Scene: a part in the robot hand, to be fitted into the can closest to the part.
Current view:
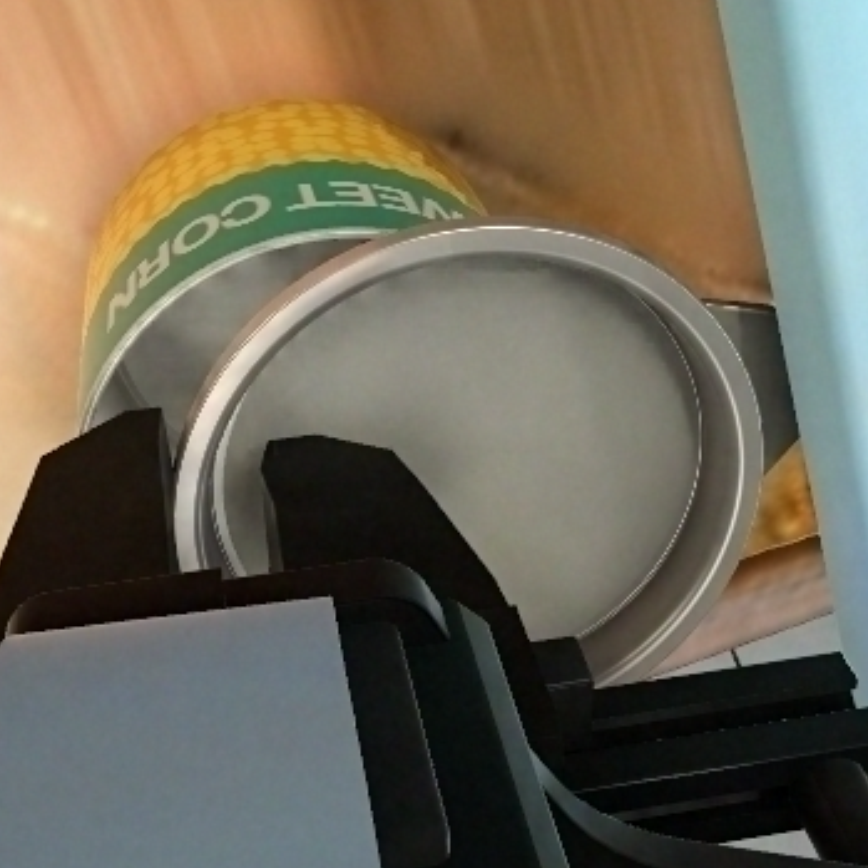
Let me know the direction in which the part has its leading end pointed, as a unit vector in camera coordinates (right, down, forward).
[-0.16, -0.43, 0.89]
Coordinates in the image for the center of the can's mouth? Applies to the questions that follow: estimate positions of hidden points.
[343, 479]
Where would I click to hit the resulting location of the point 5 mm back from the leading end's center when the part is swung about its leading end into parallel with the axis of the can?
[468, 491]
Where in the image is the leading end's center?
[459, 468]
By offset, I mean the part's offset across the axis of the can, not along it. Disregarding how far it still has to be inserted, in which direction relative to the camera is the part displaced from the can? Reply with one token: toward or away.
toward
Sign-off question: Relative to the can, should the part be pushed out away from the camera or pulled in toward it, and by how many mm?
Out away from the camera, 1 mm
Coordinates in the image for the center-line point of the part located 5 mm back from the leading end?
[468, 491]
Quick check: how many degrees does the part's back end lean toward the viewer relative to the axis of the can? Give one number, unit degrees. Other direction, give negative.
0
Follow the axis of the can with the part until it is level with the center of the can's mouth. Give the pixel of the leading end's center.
[445, 435]
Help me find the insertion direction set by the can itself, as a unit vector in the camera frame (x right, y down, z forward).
[-0.16, -0.43, 0.89]
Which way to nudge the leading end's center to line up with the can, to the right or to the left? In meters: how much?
Left, 0.012 m
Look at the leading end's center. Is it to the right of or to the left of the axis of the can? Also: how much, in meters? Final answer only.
Right, 0.012 m
